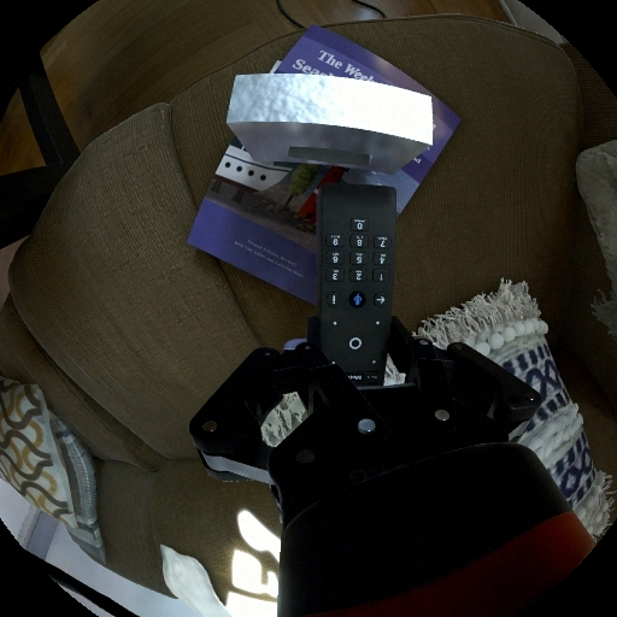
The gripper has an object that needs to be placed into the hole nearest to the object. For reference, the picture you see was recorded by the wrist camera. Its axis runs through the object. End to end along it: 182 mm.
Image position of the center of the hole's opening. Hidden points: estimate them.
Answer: [329, 156]

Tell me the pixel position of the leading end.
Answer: [356, 186]

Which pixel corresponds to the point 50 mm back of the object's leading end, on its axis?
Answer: [355, 268]

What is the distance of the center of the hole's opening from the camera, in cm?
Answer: 15.4 cm

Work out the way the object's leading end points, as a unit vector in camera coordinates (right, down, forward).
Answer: [0.00, -0.97, -0.24]

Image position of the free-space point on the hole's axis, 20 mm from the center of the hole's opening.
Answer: [327, 188]

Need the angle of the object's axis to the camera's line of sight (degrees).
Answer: 77°

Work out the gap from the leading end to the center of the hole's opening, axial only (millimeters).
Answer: 14.6 mm

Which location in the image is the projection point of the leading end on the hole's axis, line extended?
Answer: [327, 179]

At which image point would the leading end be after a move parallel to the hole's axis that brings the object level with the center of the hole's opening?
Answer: [358, 164]

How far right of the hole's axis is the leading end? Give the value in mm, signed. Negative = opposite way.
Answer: 16.8

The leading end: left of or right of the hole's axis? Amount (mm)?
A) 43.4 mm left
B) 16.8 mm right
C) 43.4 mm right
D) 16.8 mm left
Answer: B

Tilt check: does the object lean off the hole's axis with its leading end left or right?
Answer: left

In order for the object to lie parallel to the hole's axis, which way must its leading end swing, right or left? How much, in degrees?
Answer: right, 5°

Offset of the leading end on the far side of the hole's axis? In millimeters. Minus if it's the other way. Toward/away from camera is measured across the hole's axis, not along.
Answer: 10.1

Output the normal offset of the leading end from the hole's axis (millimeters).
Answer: 19.6 mm
